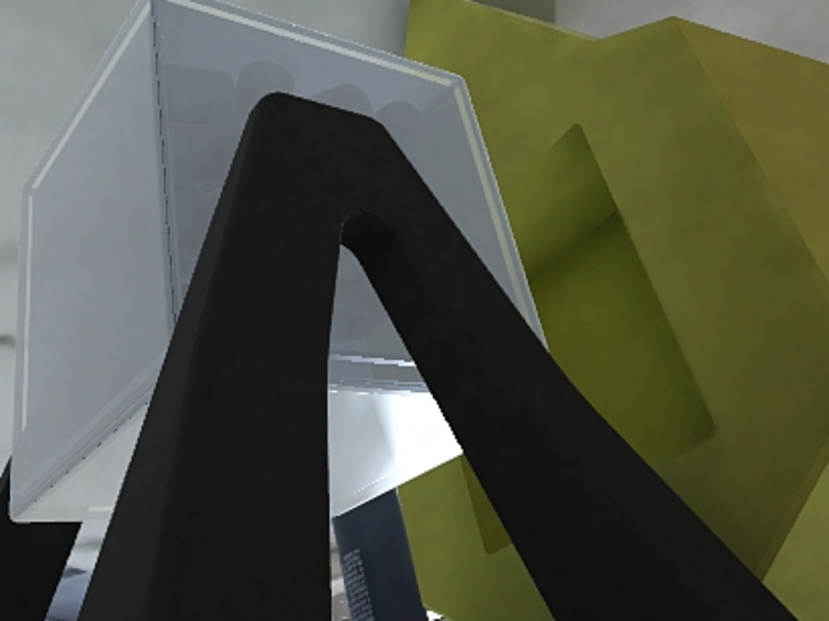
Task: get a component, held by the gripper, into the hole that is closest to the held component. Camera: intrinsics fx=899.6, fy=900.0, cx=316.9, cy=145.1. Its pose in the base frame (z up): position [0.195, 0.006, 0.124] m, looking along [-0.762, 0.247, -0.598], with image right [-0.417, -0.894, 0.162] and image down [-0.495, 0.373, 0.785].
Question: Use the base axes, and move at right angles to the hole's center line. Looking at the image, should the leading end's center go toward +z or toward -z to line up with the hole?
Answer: +z

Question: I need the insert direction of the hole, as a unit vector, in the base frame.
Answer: [-0.78, -0.62, 0.00]

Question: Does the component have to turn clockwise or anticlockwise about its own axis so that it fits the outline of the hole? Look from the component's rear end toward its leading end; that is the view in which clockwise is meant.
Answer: anticlockwise

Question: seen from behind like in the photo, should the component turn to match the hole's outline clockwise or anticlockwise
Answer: anticlockwise

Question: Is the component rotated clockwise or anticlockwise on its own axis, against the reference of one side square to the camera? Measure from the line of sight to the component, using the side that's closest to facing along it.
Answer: anticlockwise

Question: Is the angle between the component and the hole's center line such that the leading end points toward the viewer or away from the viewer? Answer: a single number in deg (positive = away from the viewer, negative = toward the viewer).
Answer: 5.2

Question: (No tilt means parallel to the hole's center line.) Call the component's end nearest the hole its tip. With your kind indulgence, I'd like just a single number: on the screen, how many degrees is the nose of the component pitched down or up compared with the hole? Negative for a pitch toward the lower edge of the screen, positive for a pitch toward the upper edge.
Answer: -1.7°

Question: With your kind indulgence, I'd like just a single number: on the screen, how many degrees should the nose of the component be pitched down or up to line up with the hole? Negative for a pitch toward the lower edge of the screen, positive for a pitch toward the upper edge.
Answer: +1.7°

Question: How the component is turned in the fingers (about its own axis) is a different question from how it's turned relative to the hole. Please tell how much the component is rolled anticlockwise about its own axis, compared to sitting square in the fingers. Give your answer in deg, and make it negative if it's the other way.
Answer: 0.8
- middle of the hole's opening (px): [531, 341]
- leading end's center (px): [401, 300]
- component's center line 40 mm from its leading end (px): [107, 261]
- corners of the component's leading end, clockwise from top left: [293, 234], [467, 73], [570, 403], [338, 518]
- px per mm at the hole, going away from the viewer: 4.8
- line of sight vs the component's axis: 52.1°
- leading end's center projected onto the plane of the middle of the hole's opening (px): [532, 312]
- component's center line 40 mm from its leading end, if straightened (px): [96, 271]
